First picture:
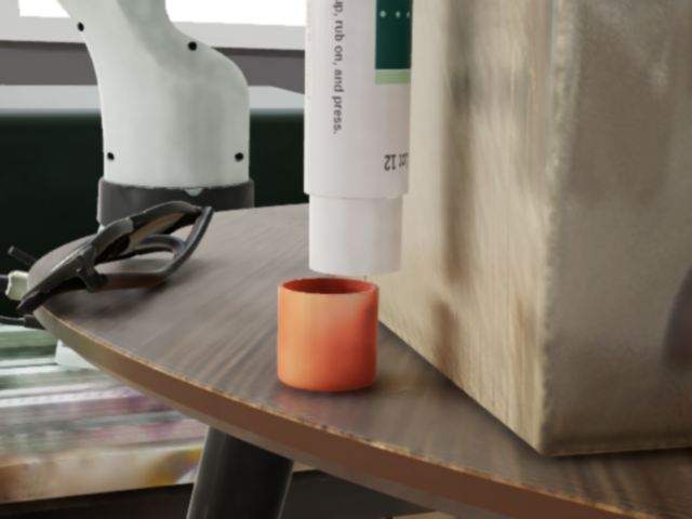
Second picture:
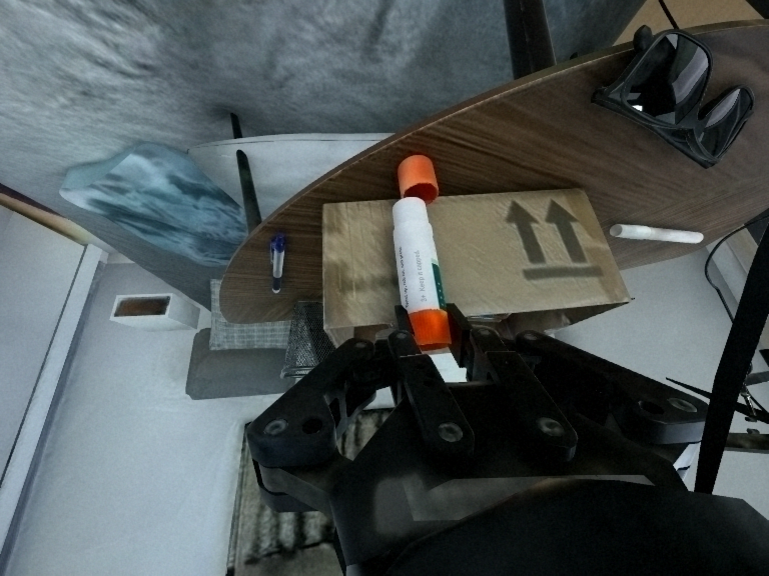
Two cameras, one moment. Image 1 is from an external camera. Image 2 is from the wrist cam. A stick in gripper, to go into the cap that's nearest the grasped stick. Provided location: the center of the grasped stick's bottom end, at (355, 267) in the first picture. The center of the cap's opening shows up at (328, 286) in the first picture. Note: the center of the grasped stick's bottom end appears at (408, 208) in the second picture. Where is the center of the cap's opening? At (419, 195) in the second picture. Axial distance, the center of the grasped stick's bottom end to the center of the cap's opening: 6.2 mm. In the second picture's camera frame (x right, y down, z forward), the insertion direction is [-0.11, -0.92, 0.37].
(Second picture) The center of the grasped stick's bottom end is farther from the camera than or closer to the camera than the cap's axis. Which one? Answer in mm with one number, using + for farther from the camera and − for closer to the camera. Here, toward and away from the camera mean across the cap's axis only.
3.0
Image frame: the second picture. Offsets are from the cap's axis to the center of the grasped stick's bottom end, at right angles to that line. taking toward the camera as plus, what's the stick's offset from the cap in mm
-3.0 mm
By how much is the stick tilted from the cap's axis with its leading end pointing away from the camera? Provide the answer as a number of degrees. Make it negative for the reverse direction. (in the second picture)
1
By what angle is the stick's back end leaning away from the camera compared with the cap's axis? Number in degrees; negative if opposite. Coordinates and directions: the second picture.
-1
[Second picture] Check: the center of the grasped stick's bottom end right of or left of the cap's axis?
left
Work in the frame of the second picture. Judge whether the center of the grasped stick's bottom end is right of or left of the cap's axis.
left
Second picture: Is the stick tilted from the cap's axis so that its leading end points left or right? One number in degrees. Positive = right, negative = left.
1
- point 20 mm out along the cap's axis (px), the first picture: (329, 209)
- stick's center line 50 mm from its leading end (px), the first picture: (358, 68)
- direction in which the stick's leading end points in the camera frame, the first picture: [-0.01, 0.98, 0.17]
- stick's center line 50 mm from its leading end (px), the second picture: (418, 271)
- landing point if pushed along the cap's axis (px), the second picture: (407, 201)
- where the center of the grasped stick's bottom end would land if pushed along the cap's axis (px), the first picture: (354, 291)
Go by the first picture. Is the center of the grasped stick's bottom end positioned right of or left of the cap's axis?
right
